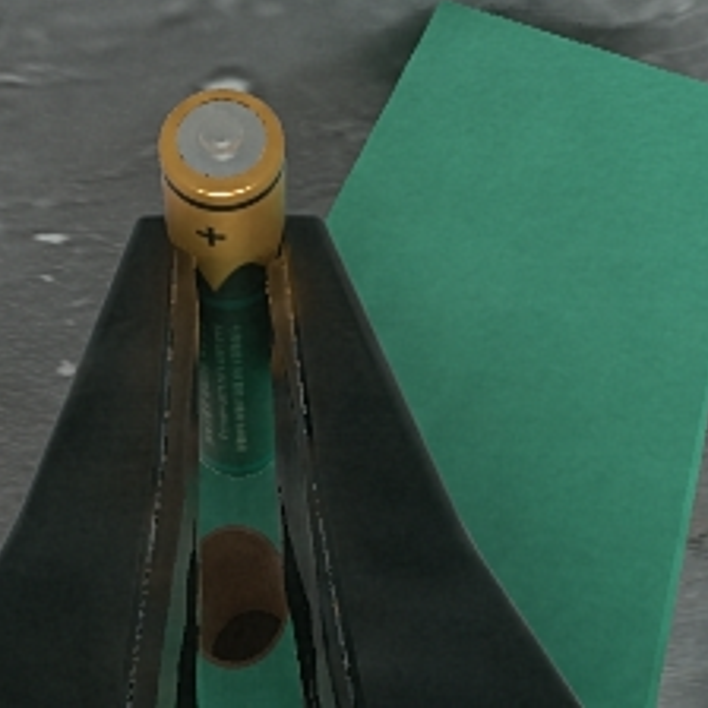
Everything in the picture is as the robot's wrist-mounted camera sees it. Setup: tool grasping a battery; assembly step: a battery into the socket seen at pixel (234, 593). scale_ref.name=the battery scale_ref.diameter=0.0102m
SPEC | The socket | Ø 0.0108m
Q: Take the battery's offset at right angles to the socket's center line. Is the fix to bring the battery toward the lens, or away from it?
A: Toward the lens, 6.3 mm.

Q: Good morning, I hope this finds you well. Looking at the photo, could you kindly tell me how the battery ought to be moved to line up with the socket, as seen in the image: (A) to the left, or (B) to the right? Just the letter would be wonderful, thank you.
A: A

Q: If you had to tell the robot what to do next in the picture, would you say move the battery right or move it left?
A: I'd say move it left.

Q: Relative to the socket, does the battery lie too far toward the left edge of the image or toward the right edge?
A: It lies too far toward the right edge.

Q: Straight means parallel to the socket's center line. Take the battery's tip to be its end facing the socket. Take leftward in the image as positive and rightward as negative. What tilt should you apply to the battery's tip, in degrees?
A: -5°

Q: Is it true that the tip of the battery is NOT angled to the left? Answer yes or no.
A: no

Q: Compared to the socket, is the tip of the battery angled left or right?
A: Left.
